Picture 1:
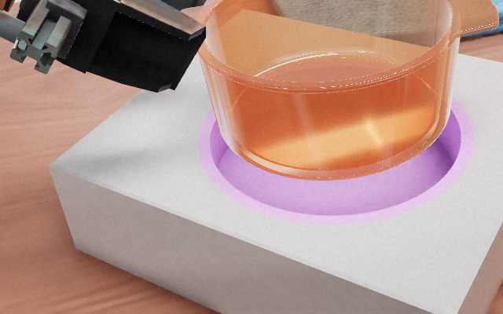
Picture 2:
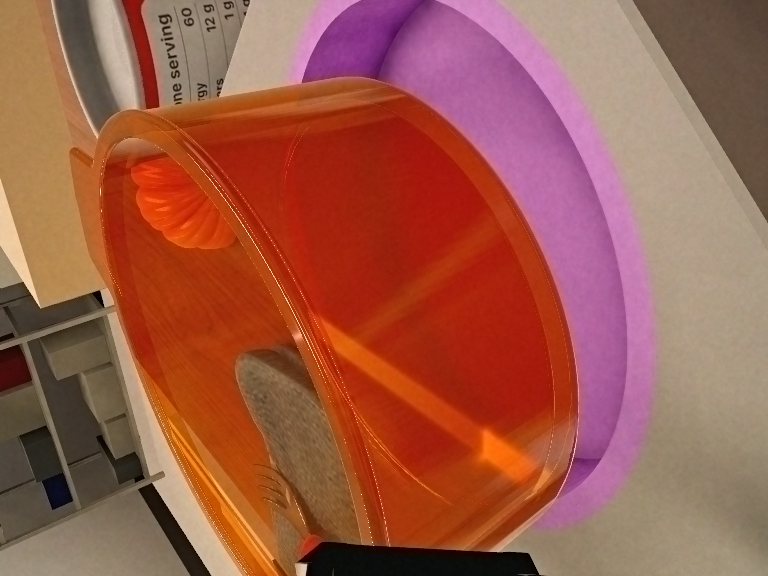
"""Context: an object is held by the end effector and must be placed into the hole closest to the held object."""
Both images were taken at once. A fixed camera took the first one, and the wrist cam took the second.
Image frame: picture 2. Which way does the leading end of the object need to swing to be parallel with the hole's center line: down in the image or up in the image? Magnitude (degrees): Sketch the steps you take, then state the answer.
Leading end at [406, 309]
30 mm back along its center line: [255, 377]
If it were straight, that would be at [252, 371]
The difference has a component of 6.6 px down in the image
At about 6.37 px/mm, that's 6.6 / 6.37 = 1.0 mm
Its tail end leans asin(1.0 / 30) = 2° that way, so its leading end points up in the image
So: down, 2°
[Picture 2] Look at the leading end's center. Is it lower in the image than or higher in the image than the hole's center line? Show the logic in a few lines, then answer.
Leading end at [406, 309], hole at [421, 264]
Gap along the axis ≈ 1.6 mm
Pushed straight in, it lands at [413, 306]
Its miss has a component of 36.0 px down in the image
Scale that way ≈ 5.8 px/mm
Offset = 36.0 / 5.8 = 6.2 mm
So: lower
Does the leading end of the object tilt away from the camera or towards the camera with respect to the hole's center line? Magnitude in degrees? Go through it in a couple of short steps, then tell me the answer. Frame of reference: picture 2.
If it were straight, the object would be seen about 61° from end-on
It's seen about 60° from end-on
Its tail end leans 61 - 60 = 1° towards the camera, so its leading end points away from the camera
So: away, 1°
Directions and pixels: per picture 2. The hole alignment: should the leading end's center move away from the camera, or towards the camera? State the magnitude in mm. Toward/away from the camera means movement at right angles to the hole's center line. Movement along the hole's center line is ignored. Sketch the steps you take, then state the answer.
Picture 2: leading end at [406, 309], hole at [421, 264]
Picture 1: leading end at [331, 111], hole at [332, 130]
Let g be the gap along the axis, d the offset away from picture 2's camera, and s the offset downward in picture 2
s ≈ 6.2 mm
In picture 2 it looks 5.2 mm out along the axis: 0.85 g + 0.52 d - 0.01 s = 5.2
In picture 1 it looks -0.2 mm across the axis (right is positive): 0.62 d - 0.78 s = -0.2
Solving: g = 1.6 mm, d = 7.5 mm
So: towards, 7.5 mm
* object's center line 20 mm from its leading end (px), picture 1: [328, 62]
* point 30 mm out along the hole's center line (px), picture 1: [330, 56]
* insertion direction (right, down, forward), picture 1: [0.09, 0.78, 0.62]
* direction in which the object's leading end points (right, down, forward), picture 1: [0.13, 0.79, 0.61]
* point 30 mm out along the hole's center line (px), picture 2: [261, 324]
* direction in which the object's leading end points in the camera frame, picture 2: [0.80, -0.34, 0.49]
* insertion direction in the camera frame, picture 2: [0.82, -0.31, 0.48]
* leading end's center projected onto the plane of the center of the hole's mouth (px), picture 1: [331, 114]
